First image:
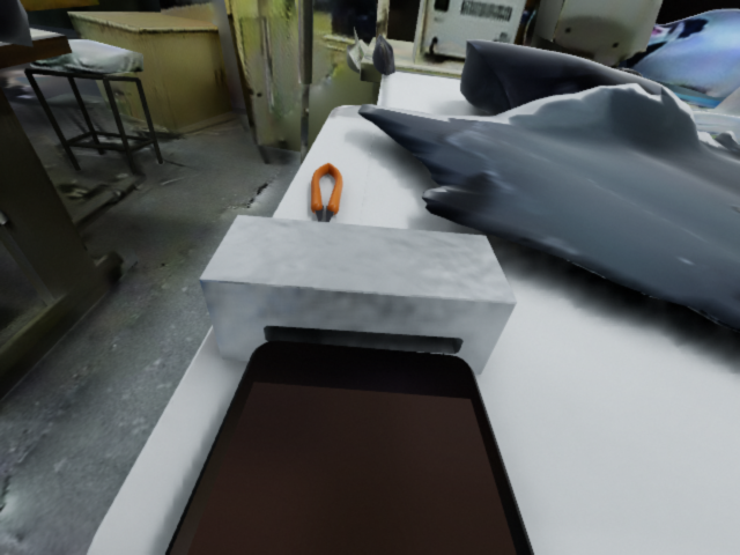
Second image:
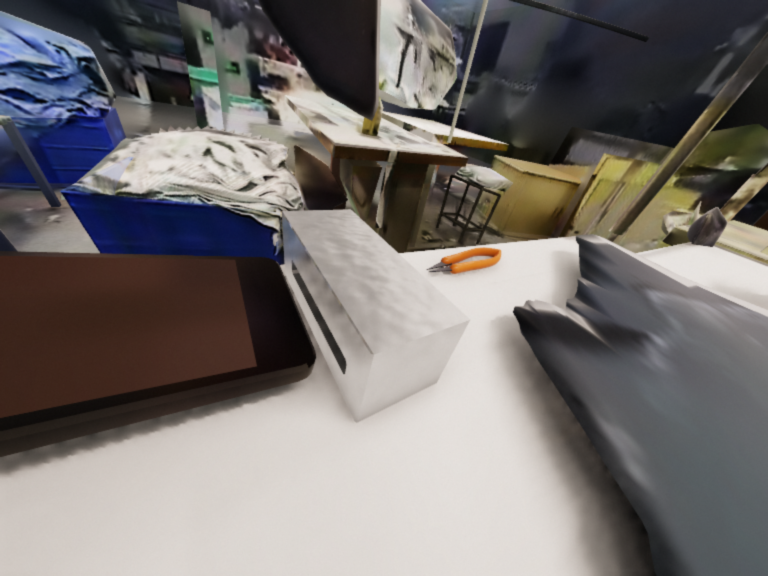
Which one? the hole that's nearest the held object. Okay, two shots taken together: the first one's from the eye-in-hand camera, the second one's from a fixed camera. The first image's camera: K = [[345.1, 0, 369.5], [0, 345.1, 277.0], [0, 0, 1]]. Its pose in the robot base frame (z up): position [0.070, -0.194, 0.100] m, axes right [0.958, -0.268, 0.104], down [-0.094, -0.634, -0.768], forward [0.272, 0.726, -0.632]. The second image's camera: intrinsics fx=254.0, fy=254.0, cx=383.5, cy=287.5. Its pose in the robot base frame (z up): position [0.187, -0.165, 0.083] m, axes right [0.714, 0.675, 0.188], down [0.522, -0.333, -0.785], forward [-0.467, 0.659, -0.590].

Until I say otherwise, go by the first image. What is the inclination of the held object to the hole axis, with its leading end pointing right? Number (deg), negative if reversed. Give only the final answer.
1
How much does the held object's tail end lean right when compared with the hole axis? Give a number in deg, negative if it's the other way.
-1
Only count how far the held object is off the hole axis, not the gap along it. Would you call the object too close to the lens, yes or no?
Yes
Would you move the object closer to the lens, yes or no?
No
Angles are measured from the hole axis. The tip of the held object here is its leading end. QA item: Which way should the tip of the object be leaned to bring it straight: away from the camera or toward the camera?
The tip should be leaned 9° toward the camera.
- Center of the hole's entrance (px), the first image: (364, 340)
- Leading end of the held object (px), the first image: (364, 353)
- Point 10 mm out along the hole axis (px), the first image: (364, 360)
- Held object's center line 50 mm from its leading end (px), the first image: (359, 486)
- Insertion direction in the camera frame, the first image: [0.00, -0.64, 0.77]
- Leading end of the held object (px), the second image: (293, 305)
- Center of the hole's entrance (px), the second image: (313, 307)
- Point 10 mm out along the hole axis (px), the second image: (293, 311)
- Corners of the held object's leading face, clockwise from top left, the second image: (278, 259), (319, 356), (315, 371), (277, 272)
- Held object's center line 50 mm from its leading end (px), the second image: (160, 316)
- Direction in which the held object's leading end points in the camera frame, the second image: [0.82, -0.04, 0.58]
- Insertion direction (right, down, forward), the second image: [0.84, -0.18, 0.51]
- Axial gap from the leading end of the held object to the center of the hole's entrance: 9.8 mm
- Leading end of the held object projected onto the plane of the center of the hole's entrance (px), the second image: (313, 301)
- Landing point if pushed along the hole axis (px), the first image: (364, 334)
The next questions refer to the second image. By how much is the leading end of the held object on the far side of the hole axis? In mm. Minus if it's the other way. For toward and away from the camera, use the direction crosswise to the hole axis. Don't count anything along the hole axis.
-2.2
